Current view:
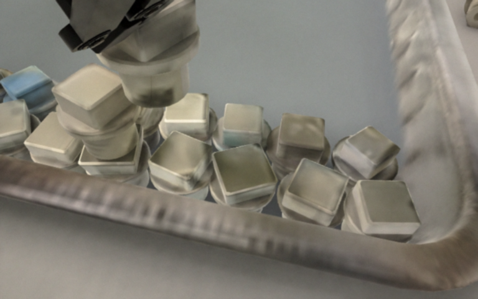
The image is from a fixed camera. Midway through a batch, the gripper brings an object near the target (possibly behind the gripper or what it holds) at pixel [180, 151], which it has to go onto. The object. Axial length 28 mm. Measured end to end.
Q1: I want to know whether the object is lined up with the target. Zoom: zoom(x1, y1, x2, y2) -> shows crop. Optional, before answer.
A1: zoom(50, 0, 340, 290)
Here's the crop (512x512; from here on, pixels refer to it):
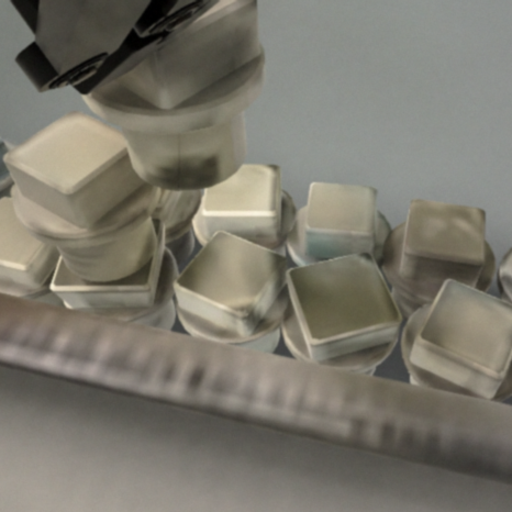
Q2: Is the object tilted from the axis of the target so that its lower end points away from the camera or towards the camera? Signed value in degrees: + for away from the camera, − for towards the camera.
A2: 2
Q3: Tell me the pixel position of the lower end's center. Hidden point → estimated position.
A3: (190, 155)
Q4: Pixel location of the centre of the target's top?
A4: (230, 267)
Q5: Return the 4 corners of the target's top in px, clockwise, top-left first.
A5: (218, 226), (288, 254), (244, 314), (170, 281)
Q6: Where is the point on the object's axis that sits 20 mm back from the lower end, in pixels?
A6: (170, 50)
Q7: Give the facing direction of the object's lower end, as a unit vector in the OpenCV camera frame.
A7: [-0.05, 0.62, 0.78]
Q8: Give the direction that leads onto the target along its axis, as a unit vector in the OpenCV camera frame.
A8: [-0.04, 0.64, 0.77]
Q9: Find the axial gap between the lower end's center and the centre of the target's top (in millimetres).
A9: 32 mm
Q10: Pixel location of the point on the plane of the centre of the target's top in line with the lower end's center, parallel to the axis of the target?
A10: (212, 272)
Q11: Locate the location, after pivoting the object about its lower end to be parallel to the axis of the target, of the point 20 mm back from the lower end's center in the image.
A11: (169, 47)
